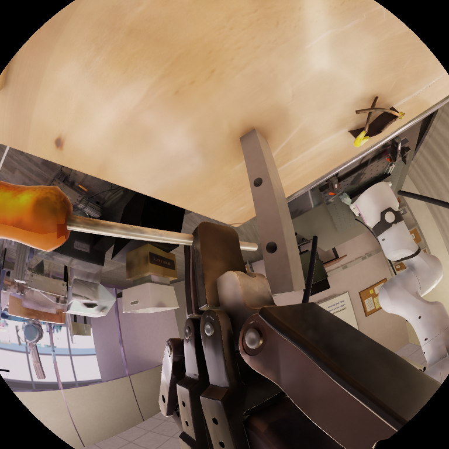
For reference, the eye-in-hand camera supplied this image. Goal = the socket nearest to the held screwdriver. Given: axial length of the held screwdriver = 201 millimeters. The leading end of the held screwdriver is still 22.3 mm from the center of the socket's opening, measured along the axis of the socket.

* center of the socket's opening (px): (271, 247)
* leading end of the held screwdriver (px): (255, 247)
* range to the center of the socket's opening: 12.6 cm
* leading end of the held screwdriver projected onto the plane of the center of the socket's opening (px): (272, 251)
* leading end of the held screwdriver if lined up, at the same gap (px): (253, 243)
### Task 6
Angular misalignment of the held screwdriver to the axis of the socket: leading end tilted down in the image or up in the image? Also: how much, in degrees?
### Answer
up, 5.3 deg
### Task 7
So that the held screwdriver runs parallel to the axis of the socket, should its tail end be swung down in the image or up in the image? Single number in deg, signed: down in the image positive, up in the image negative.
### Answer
-5.3
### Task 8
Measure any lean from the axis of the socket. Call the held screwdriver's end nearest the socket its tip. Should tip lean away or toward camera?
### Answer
away
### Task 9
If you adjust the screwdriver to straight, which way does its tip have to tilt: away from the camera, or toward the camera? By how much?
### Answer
Away from the camera, 11.6 degrees
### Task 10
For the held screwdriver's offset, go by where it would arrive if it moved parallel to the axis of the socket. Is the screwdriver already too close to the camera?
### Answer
Yes
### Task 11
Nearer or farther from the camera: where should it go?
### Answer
farther
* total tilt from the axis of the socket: 12.8 deg
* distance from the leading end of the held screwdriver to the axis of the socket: 2.7 mm
